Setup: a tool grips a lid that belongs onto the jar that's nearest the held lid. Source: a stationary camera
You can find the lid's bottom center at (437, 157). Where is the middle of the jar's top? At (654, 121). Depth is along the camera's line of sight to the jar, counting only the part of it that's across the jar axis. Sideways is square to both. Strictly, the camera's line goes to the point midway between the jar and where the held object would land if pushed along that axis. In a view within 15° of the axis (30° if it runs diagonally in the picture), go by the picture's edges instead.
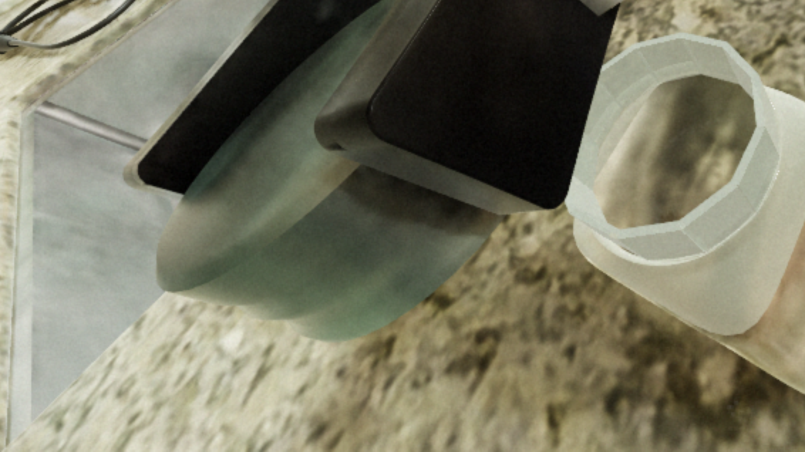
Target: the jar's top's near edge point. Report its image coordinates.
(741, 180)
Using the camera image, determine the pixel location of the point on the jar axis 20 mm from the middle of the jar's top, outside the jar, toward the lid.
(598, 52)
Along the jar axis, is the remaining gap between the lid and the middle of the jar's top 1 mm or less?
No
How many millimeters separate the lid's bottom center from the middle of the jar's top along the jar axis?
18.9 mm
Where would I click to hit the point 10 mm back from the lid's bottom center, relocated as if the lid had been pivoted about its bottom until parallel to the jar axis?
(379, 122)
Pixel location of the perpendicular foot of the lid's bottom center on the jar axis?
(602, 57)
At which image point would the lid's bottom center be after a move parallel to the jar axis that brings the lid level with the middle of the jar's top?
(518, 206)
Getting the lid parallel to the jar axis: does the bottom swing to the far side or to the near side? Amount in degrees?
12° to the far side
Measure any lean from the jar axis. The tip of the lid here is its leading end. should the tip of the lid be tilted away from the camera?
yes
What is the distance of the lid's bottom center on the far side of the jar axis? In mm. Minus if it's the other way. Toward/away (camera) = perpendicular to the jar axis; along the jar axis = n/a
+10.3
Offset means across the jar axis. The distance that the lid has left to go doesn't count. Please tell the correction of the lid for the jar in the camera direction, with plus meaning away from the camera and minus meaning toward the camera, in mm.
-10.3 mm
